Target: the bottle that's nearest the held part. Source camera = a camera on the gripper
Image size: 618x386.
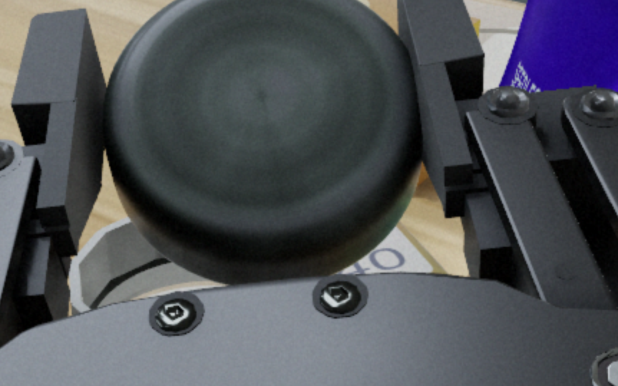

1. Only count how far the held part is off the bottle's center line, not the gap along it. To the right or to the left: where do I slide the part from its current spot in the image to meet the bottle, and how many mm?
To the left, 10.4 mm

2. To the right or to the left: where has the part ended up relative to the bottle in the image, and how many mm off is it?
To the right, 10.4 mm

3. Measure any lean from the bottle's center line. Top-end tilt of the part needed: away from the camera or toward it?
The top end needs tilting 32° away from the camera.

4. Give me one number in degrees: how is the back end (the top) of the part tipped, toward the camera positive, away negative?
+32°

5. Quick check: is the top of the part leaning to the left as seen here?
Yes.

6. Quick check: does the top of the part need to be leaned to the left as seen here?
No.

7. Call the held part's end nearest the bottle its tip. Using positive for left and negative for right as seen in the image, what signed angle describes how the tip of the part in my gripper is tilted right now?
-3°

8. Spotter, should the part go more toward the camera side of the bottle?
Yes

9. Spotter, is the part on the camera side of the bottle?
No
